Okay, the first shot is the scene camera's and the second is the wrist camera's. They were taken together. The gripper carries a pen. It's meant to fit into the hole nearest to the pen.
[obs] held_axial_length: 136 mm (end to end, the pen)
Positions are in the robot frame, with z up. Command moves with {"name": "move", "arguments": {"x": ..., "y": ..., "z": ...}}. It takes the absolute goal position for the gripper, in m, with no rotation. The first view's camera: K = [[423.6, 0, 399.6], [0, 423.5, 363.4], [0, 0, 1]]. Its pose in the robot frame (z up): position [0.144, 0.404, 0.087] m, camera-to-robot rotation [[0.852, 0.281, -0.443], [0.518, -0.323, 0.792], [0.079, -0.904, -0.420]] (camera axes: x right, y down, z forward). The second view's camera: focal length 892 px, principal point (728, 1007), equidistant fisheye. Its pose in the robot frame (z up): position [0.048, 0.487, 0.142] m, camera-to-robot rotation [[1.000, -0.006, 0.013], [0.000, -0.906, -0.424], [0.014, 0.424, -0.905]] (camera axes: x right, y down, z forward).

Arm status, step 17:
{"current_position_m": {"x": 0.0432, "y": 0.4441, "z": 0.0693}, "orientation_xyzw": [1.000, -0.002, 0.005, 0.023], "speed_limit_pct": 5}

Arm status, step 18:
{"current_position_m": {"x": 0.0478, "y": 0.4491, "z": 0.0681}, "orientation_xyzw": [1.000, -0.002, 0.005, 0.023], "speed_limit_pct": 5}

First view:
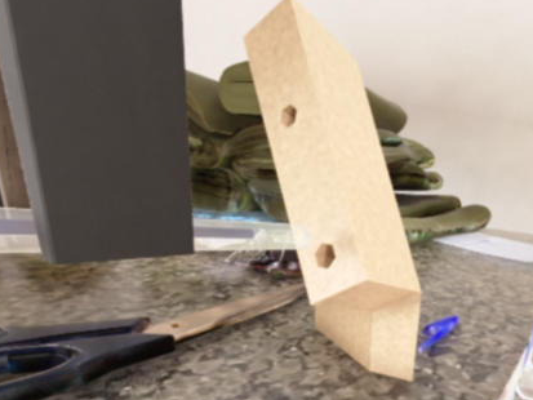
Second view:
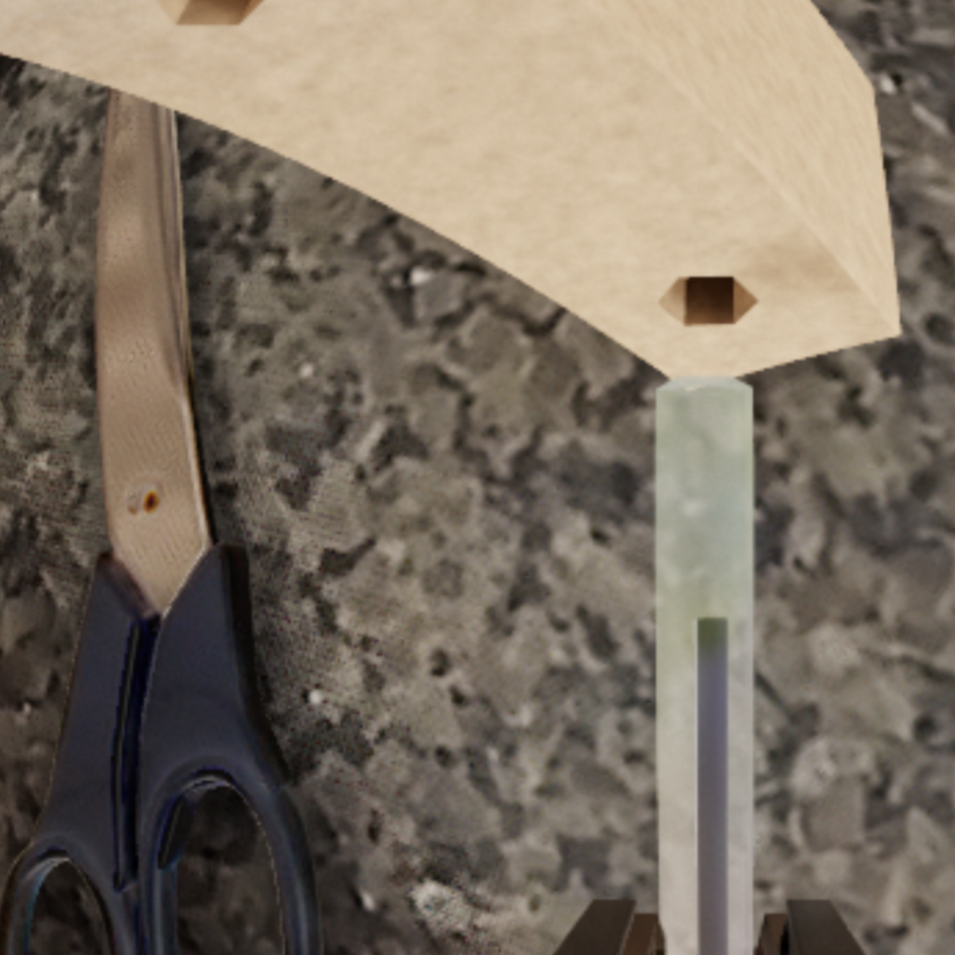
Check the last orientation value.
[1.000, -0.002, 0.005, 0.023]
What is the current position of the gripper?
{"x": 0.0478, "y": 0.4491, "z": 0.0681}
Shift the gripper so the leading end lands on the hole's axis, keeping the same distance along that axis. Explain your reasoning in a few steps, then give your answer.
Now at {"x": 0.0478, "y": 0.4491, "z": 0.0681}
Move by {"x": 0.0002, "y": -0.0011, "z": -0.0036}
x: 0.0478 + 0.0002 = 0.0480
y: 0.4491 - 0.0011 = 0.4480
z: 0.0681 - 0.0036 = 0.0645
Answer: {"name": "move", "arguments": {"x": 0.0480, "y": 0.4480, "z": 0.0645}}
